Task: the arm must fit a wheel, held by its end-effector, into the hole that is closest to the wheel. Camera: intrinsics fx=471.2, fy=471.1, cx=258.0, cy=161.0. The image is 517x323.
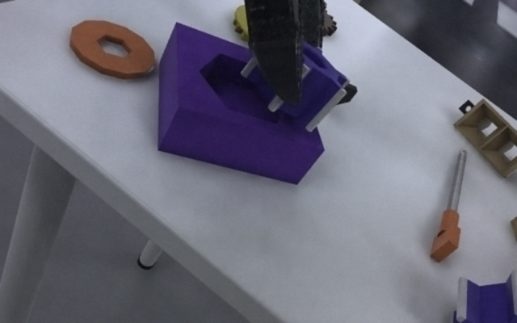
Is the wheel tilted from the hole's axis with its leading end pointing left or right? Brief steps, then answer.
Leading end at [280, 96]
30 mm back along its center line: [307, 64]
If it were straight, that would be at [302, 63]
The difference has a component of 5.4 px right
At about 1.46 px/mm, that's 5.4 / 1.46 = 3.7 mm
Its upper end leans asin(3.7 / 30) = 7° that way, so its leading end points left
Answer: left
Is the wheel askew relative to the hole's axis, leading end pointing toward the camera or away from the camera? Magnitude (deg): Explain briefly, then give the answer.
If it were straight, the wheel would be seen about 61° from end-on
It's seen about 71° from end-on
Its upper end leans 71 - 61 = 10° away from the camera, so its leading end points toward the camera
Answer: toward, 10 deg
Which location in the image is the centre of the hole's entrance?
[247, 87]
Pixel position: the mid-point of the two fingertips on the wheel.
[300, 109]
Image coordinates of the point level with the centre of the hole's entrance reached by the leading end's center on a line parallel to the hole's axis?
[274, 105]
